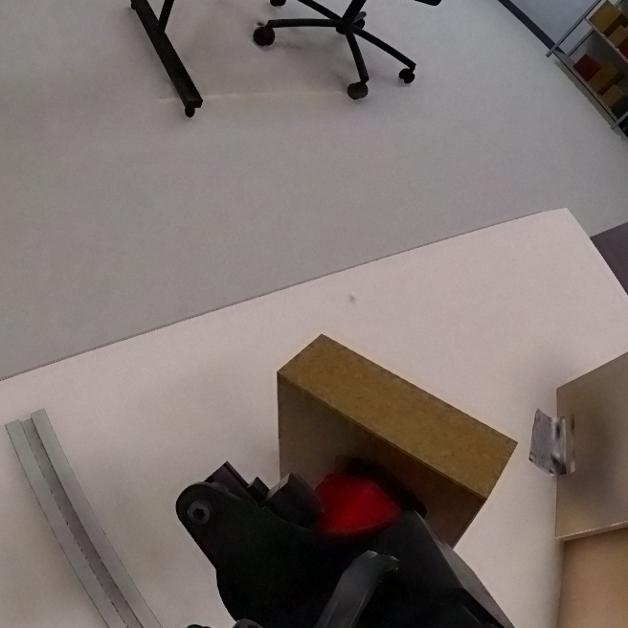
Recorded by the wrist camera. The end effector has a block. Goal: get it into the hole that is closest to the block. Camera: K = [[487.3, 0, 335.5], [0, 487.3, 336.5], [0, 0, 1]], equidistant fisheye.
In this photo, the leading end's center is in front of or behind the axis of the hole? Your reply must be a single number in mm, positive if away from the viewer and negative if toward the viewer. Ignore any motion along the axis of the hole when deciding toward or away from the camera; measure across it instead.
+3.1
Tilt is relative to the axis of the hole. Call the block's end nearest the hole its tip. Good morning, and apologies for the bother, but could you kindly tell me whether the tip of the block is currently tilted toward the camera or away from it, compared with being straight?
Away
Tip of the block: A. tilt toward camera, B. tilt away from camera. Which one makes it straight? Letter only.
A
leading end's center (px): [366, 510]
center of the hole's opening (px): [376, 497]
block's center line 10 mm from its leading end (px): [352, 528]
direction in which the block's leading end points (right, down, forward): [0.56, -0.47, 0.68]
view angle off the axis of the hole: 62°
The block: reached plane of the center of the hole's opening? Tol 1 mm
no
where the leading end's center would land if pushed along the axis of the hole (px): [374, 500]
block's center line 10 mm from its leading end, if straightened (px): [351, 528]
